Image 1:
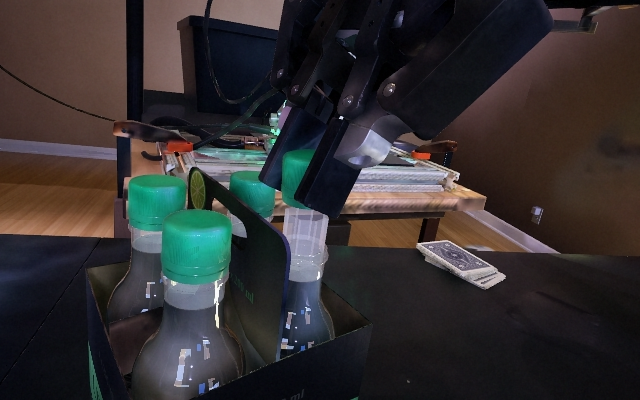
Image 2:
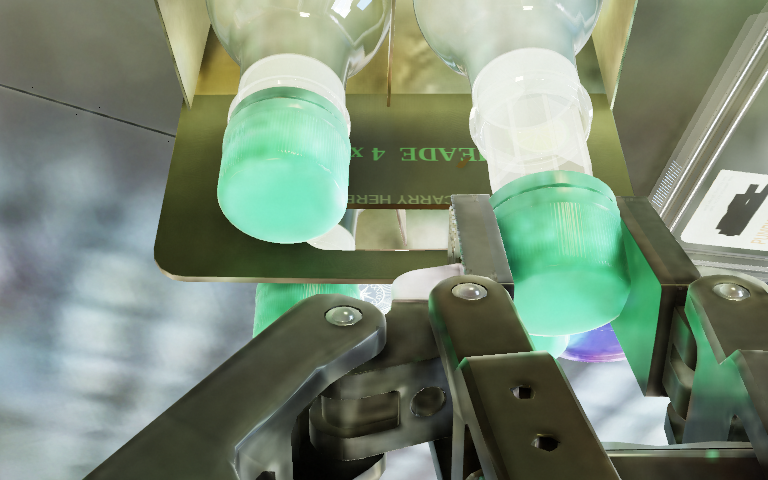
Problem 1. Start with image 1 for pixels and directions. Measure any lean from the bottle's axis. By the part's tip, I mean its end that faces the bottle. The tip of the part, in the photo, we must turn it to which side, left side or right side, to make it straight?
left
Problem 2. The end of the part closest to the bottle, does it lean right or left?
It leans right.
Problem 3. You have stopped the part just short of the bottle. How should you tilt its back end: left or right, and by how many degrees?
Right, 5°
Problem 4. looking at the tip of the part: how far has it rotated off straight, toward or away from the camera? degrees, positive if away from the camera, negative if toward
+3°
